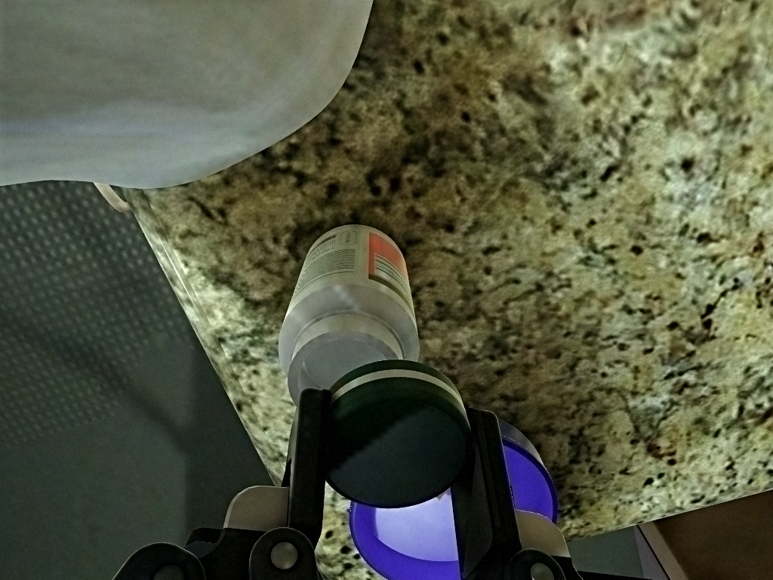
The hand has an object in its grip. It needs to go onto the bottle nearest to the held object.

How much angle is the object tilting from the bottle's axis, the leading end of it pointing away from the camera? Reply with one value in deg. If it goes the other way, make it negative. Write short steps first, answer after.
Leading end at (391, 418)
10 mm back along its center line: (394, 445)
If it were straight, that would be at (392, 441)
The difference has a component of 3.3 px away from the camera
At about 3.23 px/mm, that's 3.3 / 3.23 = 1.0 mm
Its tail end leans asin(1.0 / 10) = 6° that way, so its leading end points toward the camera
Answer: -6

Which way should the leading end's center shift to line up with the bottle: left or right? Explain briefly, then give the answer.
Leading end at (391, 418), bottle at (346, 382)
Gap along the axis ≈ 27.5 mm
Pushed straight on, it lands at (388, 367)
Its miss has a component of 41.6 px right
Scale that way ≈ 3.13 px/mm
Offset = 41.6 / 3.13 = 13.3 mm
Answer: Left

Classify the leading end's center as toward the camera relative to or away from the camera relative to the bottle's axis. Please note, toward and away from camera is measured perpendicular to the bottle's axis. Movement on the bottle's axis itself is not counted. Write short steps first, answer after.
Leading end at (391, 418), bottle at (346, 382)
Gap along the axis ≈ 27.5 mm
Pushed straight on, it lands at (388, 367)
Its miss has a component of 15.5 px toward the camera
Scale that way ≈ 2.72 px/mm
Offset = 15.5 / 2.72 = 5.7 mm
Answer: Toward

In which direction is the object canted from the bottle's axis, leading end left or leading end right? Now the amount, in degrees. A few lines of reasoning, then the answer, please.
Leading end at (391, 418)
10 mm back along its center line: (394, 445)
If it were straight, that would be at (392, 441)
The difference has a component of 2.2 px right
At about 3.92 px/mm, that's 2.2 / 3.92 = 0.6 mm
Its tail end leans asin(0.6 / 10) = 3° that way, so its leading end points left
Answer: 3° left

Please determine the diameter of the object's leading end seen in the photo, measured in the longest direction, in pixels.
146

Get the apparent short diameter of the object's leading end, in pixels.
112

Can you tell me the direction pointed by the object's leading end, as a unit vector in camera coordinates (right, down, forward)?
[-0.08, -0.47, 0.88]

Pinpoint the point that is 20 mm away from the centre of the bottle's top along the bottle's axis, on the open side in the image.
(343, 419)
